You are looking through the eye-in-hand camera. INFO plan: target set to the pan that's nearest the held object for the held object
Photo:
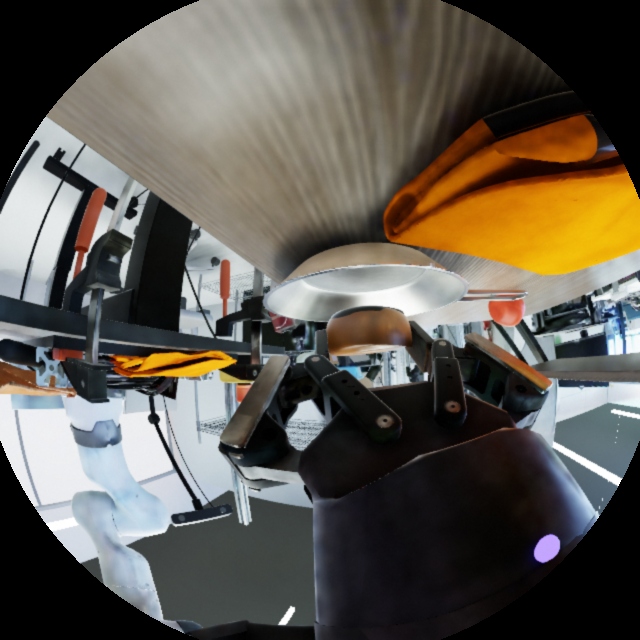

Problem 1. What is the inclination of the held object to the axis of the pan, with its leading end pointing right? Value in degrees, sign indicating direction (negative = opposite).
-1
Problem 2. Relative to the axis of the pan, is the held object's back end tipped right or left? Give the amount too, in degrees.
right, 1°
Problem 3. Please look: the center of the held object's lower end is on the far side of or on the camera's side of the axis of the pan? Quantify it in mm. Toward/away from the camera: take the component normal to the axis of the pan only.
Unclear from this view: somewhere between 7 mm to the far side and 20 mm to the far side. A closer look or another angle would help.
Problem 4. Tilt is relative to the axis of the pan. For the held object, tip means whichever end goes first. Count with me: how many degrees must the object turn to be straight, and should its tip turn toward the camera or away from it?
2 degrees, toward the camera.
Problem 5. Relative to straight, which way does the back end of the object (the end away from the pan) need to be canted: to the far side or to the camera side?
Far side
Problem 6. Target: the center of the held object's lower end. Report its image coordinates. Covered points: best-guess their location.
(366, 312)
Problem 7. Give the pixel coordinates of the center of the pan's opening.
(366, 304)
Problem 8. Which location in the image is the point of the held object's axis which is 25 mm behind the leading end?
(369, 347)
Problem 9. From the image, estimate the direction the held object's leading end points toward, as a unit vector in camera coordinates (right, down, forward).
[-0.05, -0.98, 0.21]
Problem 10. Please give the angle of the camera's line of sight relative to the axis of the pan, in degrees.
77°
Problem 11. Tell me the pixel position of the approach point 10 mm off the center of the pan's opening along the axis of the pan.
(367, 319)
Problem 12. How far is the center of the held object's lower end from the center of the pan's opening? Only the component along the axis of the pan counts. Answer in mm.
3 mm
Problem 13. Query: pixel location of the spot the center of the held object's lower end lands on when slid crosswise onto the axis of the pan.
(367, 309)
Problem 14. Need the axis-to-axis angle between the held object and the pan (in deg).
2°
